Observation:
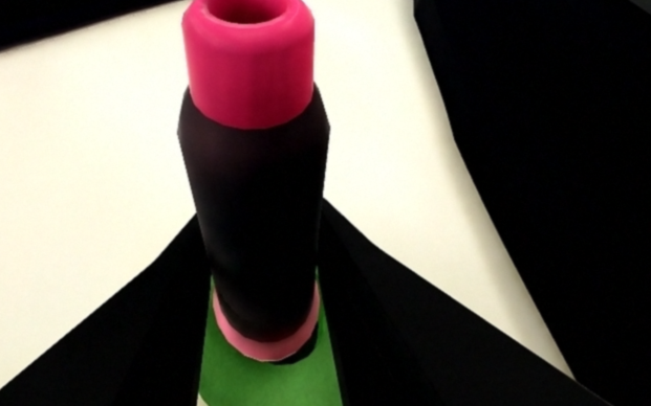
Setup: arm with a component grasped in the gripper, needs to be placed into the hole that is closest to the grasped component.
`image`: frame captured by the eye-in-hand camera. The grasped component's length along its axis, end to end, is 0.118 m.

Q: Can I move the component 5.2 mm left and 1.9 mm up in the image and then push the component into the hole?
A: Not yet. That move goes the wrong way. Swing the component's back end 3° down in the image, pivoting on its leading end. Move the component 5.2 mm right and 1.9 mm up in the image. Then slide it straight in.

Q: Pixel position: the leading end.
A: (265, 296)

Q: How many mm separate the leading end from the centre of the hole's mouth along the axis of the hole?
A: Can't tell exactly when looking along the axis: about 7 to 24 mm. A side view would settle it.

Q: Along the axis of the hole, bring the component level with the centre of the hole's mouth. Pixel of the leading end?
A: (266, 307)

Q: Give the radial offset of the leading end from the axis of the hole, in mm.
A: 5.5 mm
